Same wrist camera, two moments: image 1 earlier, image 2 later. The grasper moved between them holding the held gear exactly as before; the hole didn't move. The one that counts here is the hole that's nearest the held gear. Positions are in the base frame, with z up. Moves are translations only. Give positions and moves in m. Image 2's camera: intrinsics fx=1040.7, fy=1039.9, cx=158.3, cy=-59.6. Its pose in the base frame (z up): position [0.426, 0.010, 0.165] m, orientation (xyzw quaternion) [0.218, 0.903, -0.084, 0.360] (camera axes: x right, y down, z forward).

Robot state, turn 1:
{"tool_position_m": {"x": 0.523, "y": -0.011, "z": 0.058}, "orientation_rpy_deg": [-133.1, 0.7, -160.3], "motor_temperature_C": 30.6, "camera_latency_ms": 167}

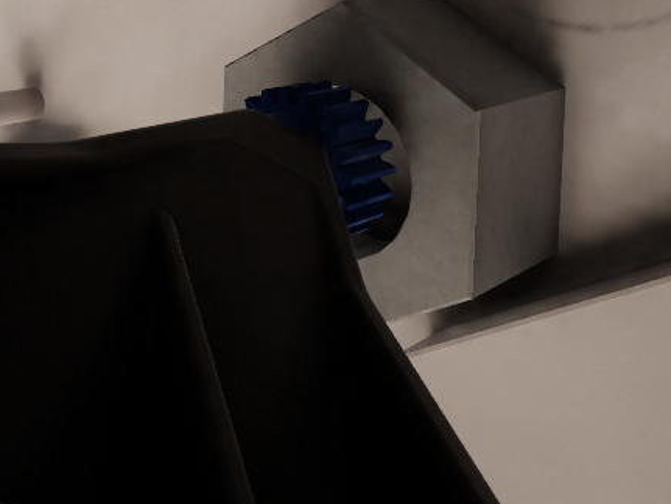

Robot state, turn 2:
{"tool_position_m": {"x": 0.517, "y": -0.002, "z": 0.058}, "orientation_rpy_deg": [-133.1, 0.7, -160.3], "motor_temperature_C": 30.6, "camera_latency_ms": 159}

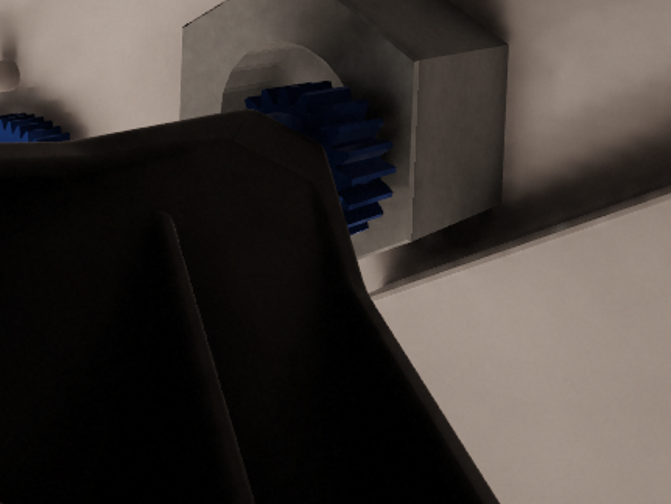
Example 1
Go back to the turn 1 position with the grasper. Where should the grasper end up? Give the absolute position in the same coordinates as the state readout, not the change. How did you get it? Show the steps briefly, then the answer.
Now at {"x": 0.517, "y": -0.002, "z": 0.058}
Move by {"x": 0.006, "y": -0.009, "z": 0.000}
x: 0.517 + 0.006 = 0.523
y: -0.002 - 0.009 = -0.011
z: 0.058 + 0.000 = 0.058
Answer: {"x": 0.523, "y": -0.011, "z": 0.058}
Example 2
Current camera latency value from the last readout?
159 ms
